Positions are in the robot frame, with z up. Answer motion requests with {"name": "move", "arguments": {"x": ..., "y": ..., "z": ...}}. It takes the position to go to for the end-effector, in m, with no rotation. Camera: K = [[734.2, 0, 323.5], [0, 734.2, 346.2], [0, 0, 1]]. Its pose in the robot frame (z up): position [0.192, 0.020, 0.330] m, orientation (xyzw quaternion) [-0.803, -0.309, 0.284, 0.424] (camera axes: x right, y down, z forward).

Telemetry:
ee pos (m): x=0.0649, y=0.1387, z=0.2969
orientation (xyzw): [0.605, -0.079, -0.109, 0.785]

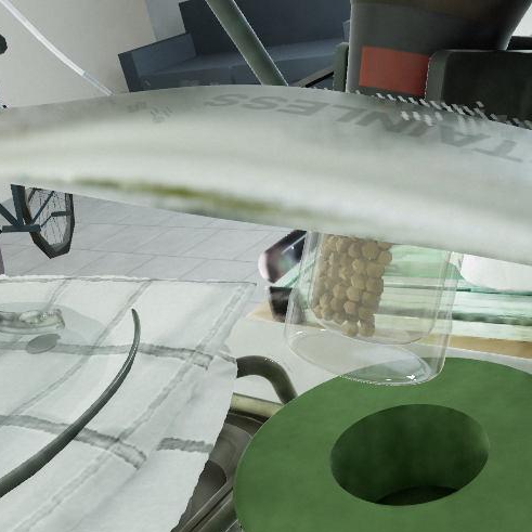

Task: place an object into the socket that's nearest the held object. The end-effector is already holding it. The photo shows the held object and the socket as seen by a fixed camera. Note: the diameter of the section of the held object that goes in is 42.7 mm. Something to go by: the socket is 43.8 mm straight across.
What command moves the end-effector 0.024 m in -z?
{"name": "move", "arguments": {"x": 0.0649, "y": 0.1387, "z": 0.2729}}
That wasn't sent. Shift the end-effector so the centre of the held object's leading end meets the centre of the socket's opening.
{"name": "move", "arguments": {"x": 0.0745, "y": 0.1407, "z": 0.2685}}
